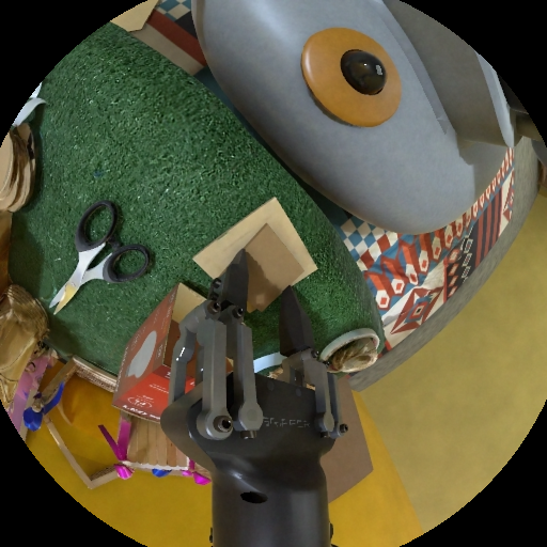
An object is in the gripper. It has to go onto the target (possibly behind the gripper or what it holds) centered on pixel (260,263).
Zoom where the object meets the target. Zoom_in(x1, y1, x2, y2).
zoom_in(130, 130, 330, 330)
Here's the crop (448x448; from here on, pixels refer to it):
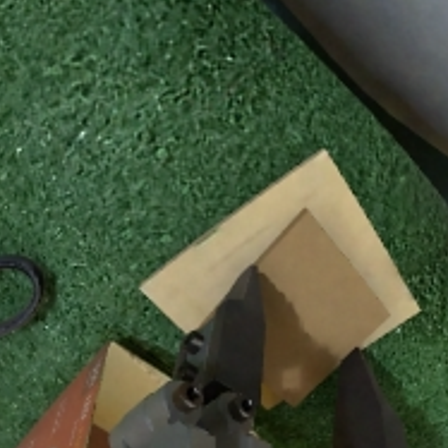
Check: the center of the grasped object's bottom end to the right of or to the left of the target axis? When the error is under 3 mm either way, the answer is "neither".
neither
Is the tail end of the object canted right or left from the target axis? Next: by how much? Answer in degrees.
right, 1°
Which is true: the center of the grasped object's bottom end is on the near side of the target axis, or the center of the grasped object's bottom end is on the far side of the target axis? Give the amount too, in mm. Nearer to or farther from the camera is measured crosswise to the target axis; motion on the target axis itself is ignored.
far side, 5.8 mm
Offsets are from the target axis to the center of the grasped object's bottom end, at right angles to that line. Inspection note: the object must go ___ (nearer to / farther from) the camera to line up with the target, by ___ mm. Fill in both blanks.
Nearer to, 5.8 mm
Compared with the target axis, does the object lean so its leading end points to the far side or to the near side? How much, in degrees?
far side, 2°
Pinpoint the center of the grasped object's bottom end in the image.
(297,315)
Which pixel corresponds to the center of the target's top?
(291,299)
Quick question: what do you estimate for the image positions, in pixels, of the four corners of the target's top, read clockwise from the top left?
(137,288), (324,149), (425,309), (268,411)
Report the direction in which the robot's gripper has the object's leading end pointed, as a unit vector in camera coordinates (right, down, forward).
[-0.23, -0.51, 0.83]
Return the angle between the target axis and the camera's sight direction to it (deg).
32°
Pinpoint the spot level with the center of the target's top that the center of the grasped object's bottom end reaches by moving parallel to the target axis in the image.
(296,312)
